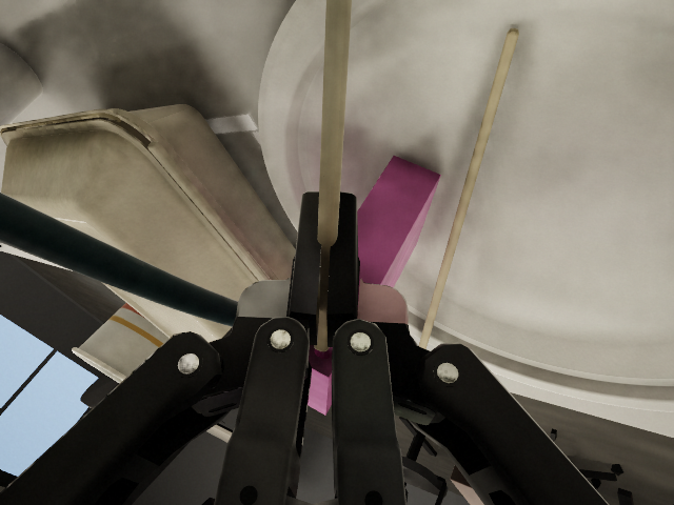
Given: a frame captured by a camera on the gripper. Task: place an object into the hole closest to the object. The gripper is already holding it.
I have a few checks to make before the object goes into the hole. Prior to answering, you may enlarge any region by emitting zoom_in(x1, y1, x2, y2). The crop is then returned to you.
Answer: zoom_in(260, 280, 370, 390)
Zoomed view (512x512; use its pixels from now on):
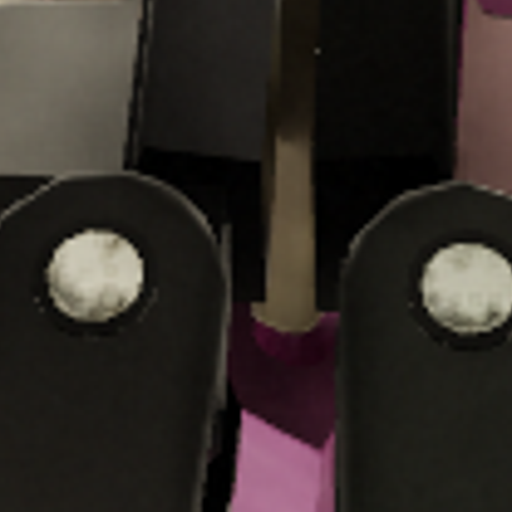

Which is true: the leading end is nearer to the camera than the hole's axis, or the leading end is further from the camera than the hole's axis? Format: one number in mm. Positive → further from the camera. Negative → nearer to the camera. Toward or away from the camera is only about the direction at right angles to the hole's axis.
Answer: +1

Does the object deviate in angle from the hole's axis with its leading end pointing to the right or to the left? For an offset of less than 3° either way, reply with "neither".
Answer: neither

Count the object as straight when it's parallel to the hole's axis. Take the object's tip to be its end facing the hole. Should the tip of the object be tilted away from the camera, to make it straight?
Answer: Yes
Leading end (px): x=289, y=309
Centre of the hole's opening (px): x=298, y=324
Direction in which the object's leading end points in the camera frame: [-0.05, 0.78, 0.62]
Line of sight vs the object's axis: 40°
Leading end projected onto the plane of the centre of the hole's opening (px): x=289, y=315
